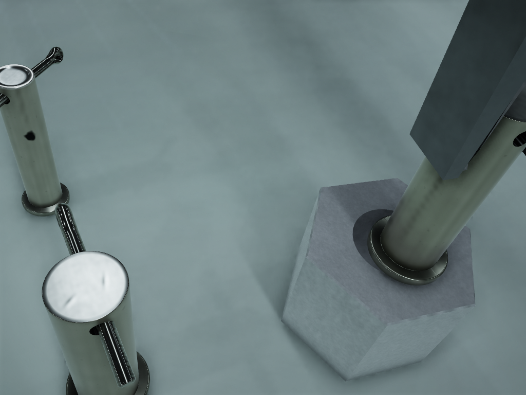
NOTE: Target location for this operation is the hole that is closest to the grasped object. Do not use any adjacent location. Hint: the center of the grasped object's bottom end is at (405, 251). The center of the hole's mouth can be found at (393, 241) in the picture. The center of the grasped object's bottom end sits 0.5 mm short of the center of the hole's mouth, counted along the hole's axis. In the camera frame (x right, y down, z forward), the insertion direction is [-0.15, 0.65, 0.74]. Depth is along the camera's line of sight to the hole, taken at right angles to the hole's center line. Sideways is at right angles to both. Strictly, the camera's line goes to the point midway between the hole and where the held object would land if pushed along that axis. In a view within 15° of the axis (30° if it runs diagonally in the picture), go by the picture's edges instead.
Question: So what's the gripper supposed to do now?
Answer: Move the grasped object 5.0 mm left and 1.4 mm away from the camera. Then slide it straight in.
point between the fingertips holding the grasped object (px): (482, 145)
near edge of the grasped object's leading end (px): (389, 278)
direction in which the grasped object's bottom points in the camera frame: [-0.16, 0.64, 0.75]
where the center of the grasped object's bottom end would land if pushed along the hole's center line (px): (404, 252)
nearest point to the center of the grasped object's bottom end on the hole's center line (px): (393, 240)
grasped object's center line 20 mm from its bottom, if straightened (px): (429, 213)
